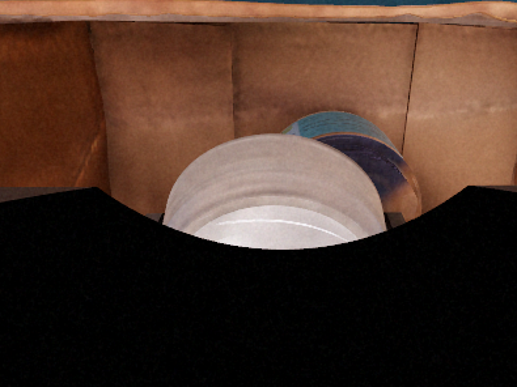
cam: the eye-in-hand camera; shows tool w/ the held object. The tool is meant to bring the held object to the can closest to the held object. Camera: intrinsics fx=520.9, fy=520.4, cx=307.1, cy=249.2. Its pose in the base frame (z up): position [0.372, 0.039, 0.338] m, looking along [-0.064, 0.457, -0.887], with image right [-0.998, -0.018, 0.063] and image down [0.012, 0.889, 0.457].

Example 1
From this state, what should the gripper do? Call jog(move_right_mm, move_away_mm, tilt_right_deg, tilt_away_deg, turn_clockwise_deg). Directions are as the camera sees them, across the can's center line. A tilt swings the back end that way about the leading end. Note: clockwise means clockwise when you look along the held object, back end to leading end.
jog(25.0, 20.5, 3, -14, 0)
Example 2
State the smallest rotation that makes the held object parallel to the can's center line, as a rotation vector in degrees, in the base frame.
[15, -1, 0]
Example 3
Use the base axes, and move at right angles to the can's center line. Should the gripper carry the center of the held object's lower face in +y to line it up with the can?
yes
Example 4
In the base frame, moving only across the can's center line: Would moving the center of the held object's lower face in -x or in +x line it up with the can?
-x
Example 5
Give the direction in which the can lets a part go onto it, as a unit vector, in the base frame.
[0.00, 0.00, -1.00]
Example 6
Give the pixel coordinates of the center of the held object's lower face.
(275, 229)
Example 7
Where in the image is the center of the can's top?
(345, 230)
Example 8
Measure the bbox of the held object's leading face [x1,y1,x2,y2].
[165, 133, 383, 301]
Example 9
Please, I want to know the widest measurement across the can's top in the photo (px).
155 px
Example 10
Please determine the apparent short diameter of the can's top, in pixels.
137 px
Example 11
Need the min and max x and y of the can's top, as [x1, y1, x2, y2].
[269, 156, 420, 295]
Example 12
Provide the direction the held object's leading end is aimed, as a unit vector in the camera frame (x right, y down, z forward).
[-0.04, -0.67, 0.74]
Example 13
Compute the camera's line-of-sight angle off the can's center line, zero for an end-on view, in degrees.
26 degrees
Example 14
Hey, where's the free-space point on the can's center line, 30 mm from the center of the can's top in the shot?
(356, 266)
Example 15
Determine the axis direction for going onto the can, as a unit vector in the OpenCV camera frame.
[-0.06, -0.46, 0.89]
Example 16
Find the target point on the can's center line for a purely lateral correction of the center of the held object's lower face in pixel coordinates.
(357, 269)
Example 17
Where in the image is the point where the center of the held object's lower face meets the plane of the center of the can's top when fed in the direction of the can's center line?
(275, 194)
